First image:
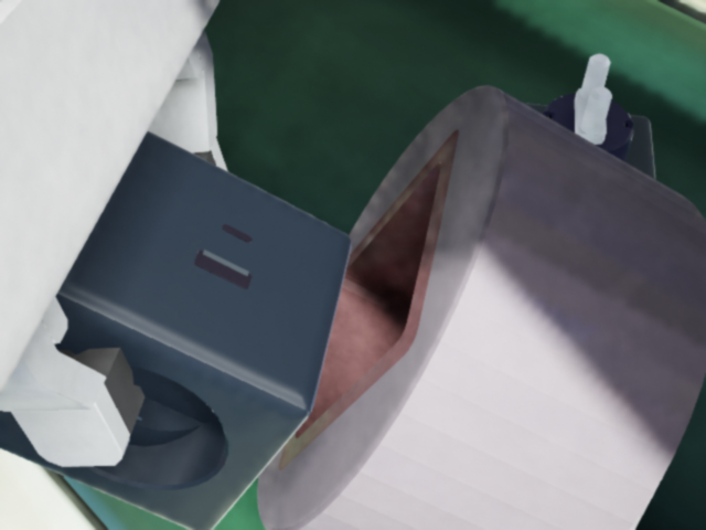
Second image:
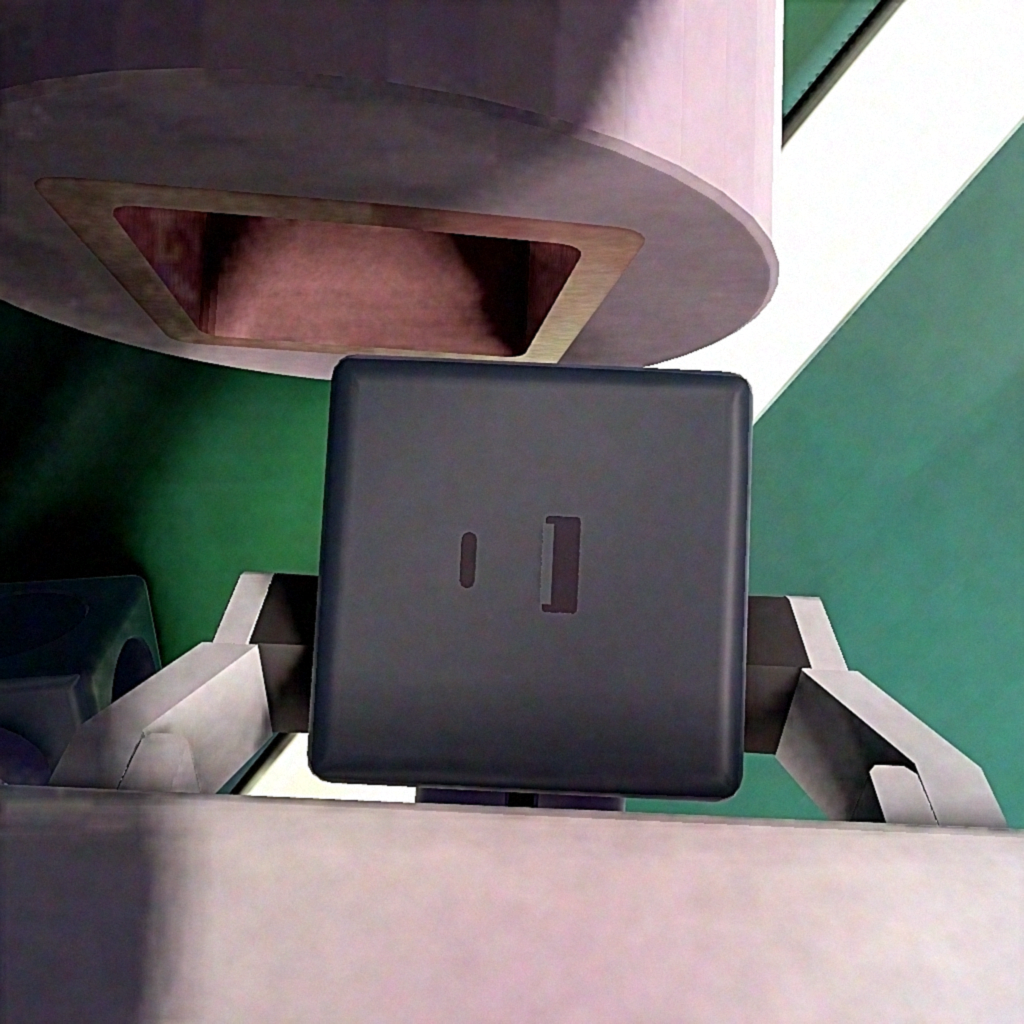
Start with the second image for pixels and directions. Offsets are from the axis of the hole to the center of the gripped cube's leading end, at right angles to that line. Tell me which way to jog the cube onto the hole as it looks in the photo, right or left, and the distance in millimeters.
Left, 28.5 millimeters

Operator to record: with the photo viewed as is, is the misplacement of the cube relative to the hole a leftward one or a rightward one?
Rightward

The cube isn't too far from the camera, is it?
Yes, it is.

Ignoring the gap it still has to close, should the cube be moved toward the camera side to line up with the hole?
Yes

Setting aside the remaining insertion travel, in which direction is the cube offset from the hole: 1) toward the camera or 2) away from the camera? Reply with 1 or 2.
2
